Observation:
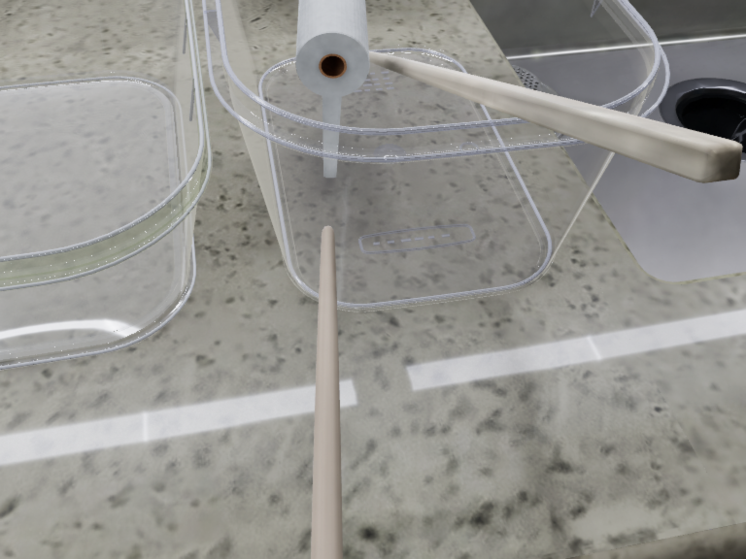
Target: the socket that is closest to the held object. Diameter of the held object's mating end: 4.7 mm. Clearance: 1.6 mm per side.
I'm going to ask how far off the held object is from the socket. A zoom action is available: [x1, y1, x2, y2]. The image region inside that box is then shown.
[170, 10, 580, 420]
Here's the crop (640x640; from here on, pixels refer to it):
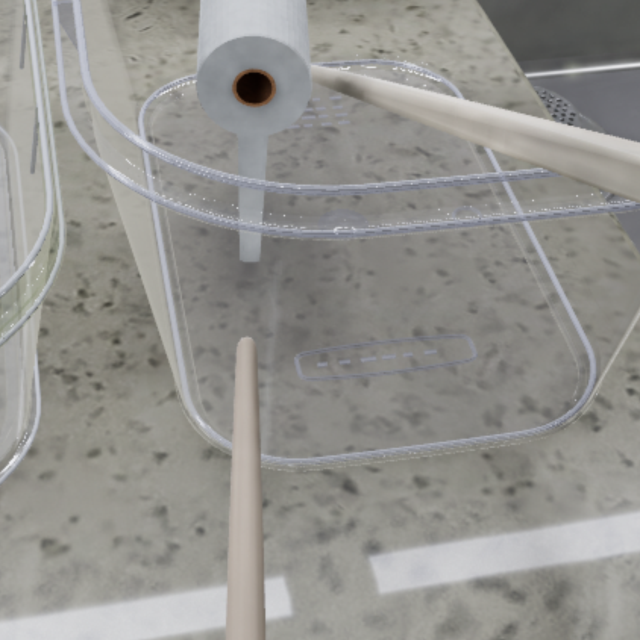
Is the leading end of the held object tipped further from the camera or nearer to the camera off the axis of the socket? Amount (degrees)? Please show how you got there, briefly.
Leading end at [246, 340]
50 mm back along its center line: [245, 575]
If it were straight, that would be at [246, 578]
The difference has a component of 2.9 px nearer to the camera
At about 4.05 px/mm, that's 2.9 / 4.05 = 0.7 mm
Its back end leans asin(0.7 / 50) = 1° that way, so its leading end points further from the camera
So: 1 degree further
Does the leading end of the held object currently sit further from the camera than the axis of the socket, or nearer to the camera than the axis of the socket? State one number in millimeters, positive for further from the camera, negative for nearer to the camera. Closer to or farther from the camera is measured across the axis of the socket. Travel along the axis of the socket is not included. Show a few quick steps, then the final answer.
Leading end at [246, 340], socket at [254, 88]
Gap along the axis ≈ 77.4 mm
Pushed straight in, it lands at [246, 97]
Its miss has a component of 9.0 px further from the camera
Scale that way ≈ 4.07 px/mm
Offset = 9.0 / 4.07 = 2.2 mm
So: 2.2
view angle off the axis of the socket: 31 degrees
